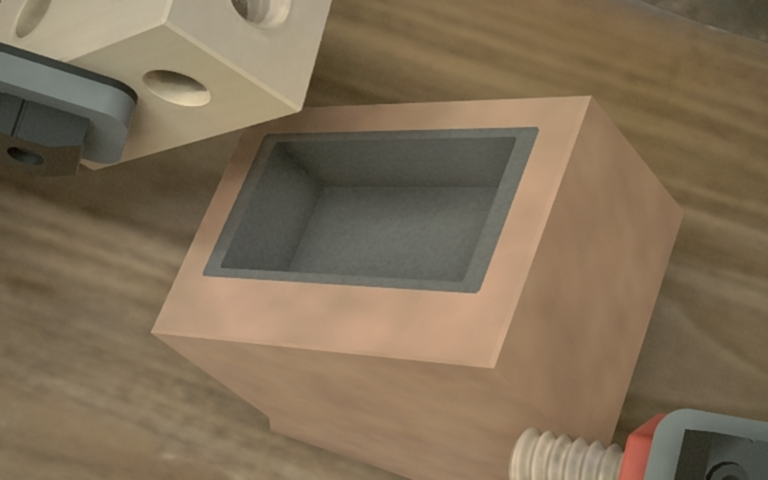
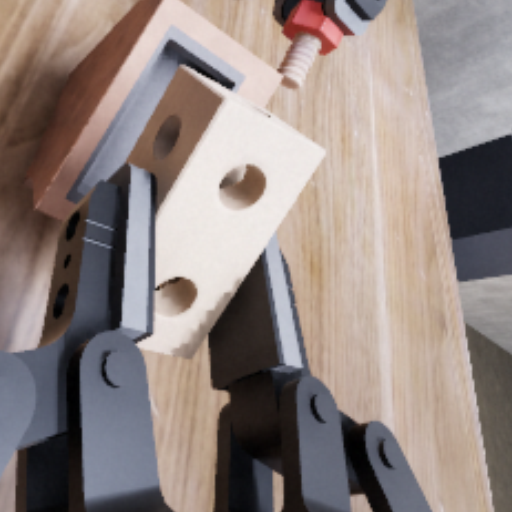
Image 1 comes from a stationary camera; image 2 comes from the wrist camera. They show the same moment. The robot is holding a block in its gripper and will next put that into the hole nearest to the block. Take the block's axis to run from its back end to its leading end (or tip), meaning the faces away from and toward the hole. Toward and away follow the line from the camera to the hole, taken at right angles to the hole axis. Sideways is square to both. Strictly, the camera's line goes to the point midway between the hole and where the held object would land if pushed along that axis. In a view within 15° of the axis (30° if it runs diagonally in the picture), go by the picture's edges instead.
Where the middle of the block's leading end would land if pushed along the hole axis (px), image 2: (136, 150)
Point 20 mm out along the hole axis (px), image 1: (300, 149)
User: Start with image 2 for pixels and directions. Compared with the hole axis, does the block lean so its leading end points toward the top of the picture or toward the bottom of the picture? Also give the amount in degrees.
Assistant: 10 degrees up
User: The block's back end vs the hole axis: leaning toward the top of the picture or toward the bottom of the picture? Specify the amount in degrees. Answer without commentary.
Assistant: 10 degrees down
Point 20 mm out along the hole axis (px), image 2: (175, 147)
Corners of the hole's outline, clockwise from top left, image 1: (275, 141), (517, 136), (462, 282), (219, 267)
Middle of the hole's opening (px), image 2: (158, 135)
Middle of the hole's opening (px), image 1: (361, 205)
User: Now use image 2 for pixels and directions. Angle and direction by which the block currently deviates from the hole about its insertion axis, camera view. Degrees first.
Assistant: 5° counterclockwise
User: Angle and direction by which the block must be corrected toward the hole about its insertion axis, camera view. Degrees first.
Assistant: 5° clockwise
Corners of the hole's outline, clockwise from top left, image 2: (169, 37), (236, 83), (148, 227), (76, 190)
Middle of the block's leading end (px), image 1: (212, 73)
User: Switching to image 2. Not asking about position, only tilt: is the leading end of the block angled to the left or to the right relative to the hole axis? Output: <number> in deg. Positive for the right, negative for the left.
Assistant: 0
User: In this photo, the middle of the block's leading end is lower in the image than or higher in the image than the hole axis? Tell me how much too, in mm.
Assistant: 5 mm lower
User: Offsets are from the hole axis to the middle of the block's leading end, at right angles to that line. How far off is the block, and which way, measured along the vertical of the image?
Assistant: 5 mm toward the bottom
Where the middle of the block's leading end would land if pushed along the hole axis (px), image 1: (335, 187)
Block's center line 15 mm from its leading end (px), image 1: (147, 32)
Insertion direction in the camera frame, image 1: [0.55, 0.51, 0.67]
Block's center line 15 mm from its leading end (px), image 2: (186, 210)
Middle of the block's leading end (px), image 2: (168, 183)
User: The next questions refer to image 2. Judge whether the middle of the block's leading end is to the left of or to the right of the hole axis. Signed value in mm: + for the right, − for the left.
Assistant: -8
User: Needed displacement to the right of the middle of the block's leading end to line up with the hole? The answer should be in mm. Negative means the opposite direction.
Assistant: 8
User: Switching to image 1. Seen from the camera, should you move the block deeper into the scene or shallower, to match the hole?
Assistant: Shallower
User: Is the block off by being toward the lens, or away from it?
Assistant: Away from the lens, 10 mm.
